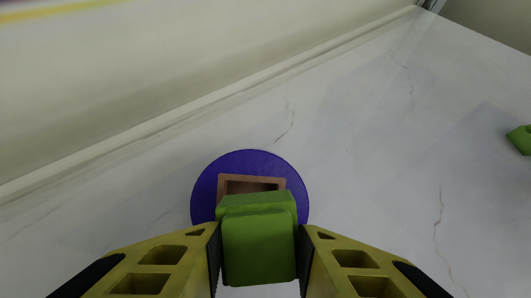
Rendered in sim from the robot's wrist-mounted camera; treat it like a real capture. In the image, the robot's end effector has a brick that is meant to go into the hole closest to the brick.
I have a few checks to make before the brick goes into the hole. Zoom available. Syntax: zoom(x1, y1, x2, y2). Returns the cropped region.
zoom(170, 138, 330, 298)
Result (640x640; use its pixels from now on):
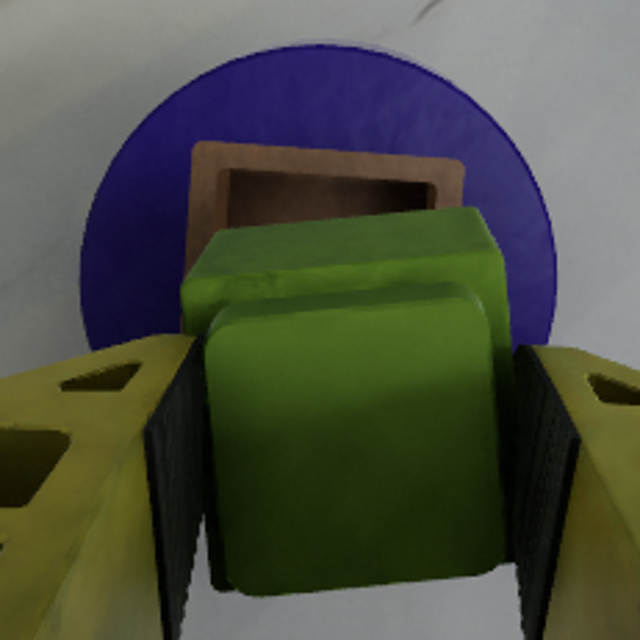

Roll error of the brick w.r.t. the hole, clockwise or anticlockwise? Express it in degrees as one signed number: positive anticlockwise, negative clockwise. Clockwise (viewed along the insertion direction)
+10

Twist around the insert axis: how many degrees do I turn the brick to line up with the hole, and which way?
10°, clockwise

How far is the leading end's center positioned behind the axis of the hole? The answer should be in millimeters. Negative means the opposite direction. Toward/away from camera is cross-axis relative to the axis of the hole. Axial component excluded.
-2.2

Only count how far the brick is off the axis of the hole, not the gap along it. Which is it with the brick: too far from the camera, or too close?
Too close to the camera, 2.2 mm.

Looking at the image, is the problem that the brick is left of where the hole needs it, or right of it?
It's right of it.

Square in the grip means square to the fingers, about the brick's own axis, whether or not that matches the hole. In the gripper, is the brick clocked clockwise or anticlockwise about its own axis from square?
Anticlockwise

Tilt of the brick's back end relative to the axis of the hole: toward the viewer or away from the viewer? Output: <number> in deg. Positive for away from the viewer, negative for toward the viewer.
0
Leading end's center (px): [358, 347]
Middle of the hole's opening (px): [319, 283]
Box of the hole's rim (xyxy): [202, 167, 437, 396]
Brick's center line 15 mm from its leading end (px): [357, 404]
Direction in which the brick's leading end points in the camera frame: [-0.02, -0.05, 1.00]
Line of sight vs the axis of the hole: 19 degrees
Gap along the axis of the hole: 28.7 mm
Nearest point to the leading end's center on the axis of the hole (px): [308, 361]
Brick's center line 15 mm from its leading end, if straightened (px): [358, 405]
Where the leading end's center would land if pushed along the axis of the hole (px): [358, 271]
